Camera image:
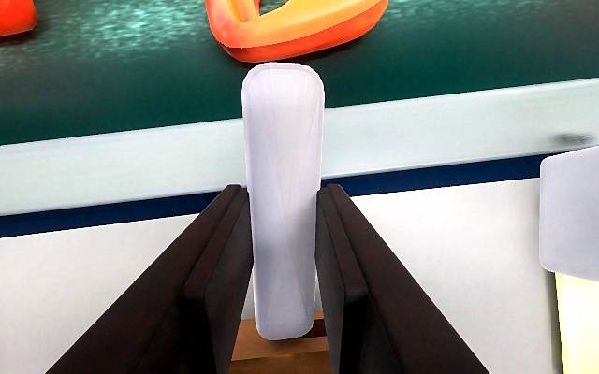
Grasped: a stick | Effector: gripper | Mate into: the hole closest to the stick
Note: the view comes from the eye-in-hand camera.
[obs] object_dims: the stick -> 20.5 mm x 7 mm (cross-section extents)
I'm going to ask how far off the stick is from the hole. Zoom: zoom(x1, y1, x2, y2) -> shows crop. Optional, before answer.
zoom(150, 80, 430, 360)
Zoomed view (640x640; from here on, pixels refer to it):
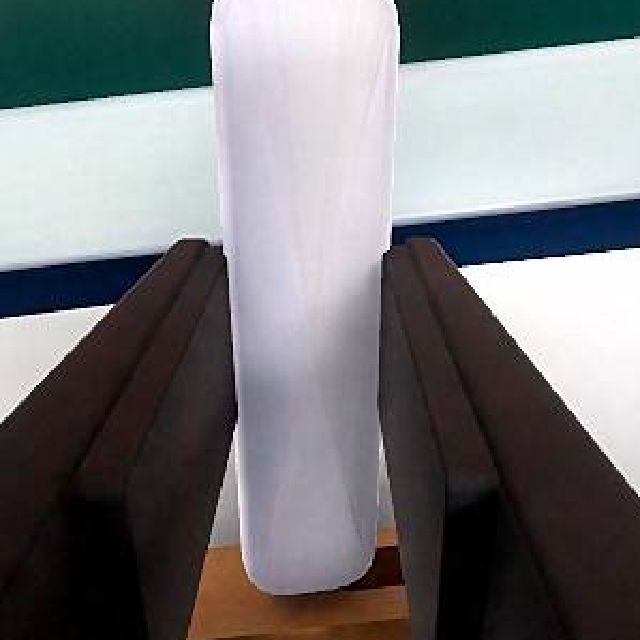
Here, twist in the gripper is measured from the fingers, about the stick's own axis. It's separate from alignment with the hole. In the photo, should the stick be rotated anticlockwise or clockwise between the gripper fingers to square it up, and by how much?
It should be rotated 7° clockwise between the fingers.
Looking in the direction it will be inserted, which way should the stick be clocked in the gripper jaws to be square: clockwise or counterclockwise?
Clockwise
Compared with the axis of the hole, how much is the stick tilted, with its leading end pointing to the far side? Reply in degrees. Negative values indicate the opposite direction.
12
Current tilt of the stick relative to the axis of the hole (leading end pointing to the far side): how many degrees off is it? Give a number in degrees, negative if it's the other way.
12
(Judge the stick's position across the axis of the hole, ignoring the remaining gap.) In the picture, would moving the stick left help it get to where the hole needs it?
No
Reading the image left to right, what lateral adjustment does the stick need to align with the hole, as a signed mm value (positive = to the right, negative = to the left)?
+15.0 mm
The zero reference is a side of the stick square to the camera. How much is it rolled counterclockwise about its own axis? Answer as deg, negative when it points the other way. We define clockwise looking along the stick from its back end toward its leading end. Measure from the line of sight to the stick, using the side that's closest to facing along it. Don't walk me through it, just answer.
5
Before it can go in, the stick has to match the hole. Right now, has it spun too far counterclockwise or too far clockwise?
counterclockwise
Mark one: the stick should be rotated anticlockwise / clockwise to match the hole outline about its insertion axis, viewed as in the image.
clockwise
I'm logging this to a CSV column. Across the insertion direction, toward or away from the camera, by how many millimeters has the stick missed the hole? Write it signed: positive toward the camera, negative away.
1.6
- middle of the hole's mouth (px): [402, 563]
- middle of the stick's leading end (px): [309, 579]
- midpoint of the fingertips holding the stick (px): [308, 323]
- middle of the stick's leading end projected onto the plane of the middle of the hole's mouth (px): [310, 585]
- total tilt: 13°
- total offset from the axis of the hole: 15.1 mm
